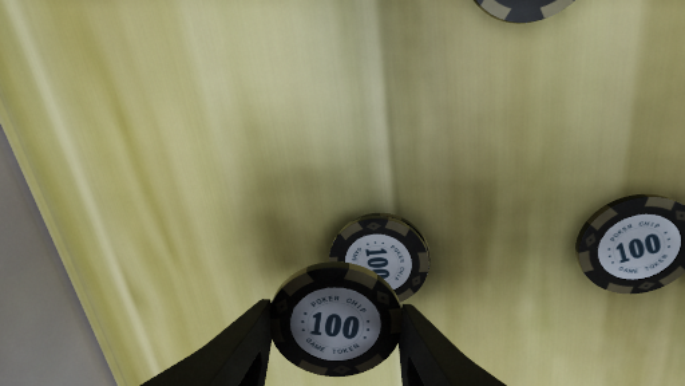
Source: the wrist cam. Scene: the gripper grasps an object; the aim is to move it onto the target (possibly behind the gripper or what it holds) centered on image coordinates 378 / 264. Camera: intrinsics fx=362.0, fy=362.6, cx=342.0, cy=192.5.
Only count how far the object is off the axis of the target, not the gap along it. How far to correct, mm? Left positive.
-11.5 mm
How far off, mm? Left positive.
11.5 mm
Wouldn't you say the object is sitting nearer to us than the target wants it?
Yes
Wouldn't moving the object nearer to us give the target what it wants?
No
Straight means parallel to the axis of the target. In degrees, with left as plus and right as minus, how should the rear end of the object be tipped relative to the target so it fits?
+7°
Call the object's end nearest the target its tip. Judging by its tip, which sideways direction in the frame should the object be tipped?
Right
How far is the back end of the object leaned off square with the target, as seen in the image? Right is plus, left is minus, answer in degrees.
7°
